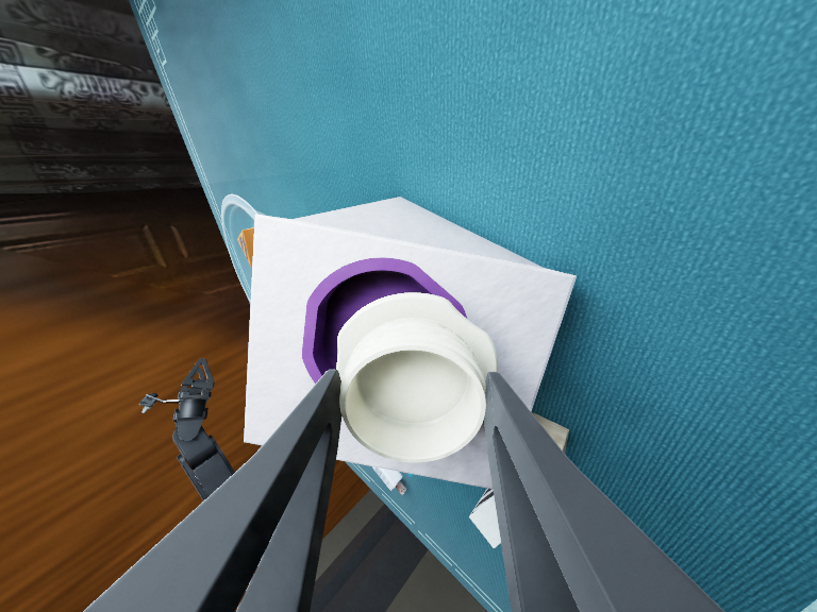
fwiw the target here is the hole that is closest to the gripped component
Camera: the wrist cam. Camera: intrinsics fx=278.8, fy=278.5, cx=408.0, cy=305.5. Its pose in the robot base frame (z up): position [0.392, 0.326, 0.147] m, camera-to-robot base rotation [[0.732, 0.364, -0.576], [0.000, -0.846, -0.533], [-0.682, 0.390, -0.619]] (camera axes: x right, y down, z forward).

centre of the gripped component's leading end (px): (413, 369)
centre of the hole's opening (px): (384, 344)
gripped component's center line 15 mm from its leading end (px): (412, 394)
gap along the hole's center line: 16.0 mm
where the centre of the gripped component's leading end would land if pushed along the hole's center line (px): (414, 352)
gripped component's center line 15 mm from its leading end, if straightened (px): (412, 389)

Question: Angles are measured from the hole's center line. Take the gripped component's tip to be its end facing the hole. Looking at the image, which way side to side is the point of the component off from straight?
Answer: Left

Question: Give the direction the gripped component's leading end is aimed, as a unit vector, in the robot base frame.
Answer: [-0.65, -0.20, -0.74]

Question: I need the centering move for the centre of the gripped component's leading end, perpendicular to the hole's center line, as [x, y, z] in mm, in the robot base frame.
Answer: [-11.0, 3.2, 7.9]

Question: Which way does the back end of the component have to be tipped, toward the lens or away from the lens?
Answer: Toward the lens

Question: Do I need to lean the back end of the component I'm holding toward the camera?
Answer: Yes.

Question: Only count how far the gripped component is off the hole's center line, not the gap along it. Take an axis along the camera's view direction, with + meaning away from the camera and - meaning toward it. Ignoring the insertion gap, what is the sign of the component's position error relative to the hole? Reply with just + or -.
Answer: +

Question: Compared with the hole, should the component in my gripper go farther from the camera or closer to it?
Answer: It should go closer to the camera.

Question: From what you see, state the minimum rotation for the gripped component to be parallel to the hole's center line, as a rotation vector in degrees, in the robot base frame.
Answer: [-5, -1, 5]

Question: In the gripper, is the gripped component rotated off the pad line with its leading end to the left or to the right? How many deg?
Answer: 0°
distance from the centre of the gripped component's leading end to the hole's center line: 13.9 mm
